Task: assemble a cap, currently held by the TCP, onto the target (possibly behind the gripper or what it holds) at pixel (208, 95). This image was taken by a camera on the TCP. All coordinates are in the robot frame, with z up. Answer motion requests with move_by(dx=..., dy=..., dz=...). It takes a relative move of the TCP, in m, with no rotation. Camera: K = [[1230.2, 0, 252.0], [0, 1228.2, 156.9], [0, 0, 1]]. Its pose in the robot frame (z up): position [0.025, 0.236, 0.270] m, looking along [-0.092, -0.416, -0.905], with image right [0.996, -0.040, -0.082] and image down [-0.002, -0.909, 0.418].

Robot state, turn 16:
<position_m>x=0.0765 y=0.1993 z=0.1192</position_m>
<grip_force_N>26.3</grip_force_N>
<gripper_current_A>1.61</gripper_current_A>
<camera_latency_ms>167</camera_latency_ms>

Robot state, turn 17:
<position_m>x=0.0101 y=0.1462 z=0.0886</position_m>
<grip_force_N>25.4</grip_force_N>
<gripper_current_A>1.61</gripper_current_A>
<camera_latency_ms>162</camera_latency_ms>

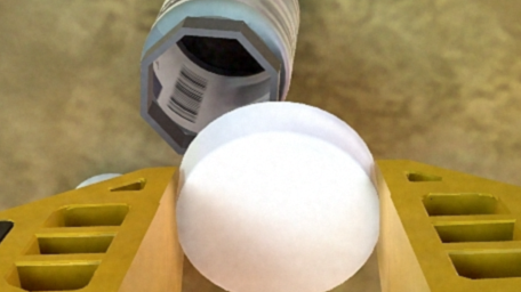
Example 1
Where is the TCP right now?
x=0.0101 y=0.1462 z=0.0886
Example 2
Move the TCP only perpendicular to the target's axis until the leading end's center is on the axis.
move_by(dx=-0.0148, dy=0.0043, dz=0.0000)
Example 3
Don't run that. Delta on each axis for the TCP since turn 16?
x=-0.0664 y=-0.0531 z=-0.0306
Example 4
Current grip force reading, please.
25.4 N
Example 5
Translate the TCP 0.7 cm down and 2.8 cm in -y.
move_by(dx=0.0000, dy=-0.0280, dz=-0.0070)
